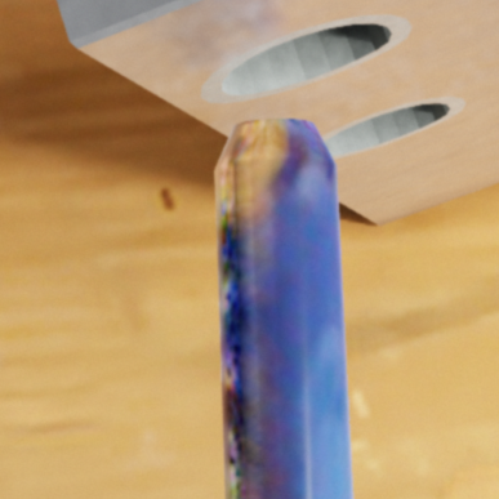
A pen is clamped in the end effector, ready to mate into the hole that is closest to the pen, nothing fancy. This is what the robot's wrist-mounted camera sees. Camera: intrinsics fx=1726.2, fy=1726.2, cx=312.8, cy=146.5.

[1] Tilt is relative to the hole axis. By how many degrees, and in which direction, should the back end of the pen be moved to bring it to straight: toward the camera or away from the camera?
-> 4°, toward the camera
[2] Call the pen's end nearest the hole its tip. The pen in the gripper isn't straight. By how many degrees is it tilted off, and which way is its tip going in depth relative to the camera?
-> 4°, tip toward the camera
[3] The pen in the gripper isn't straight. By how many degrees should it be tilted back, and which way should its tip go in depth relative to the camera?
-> 4°, tip away from the camera
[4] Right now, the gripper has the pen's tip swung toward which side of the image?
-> Right
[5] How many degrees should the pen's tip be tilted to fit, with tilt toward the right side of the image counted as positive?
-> -16°
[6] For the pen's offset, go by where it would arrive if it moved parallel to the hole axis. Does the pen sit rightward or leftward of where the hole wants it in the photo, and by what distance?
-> Leftward, 5.1 mm
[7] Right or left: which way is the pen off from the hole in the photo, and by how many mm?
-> Left, 5.1 mm
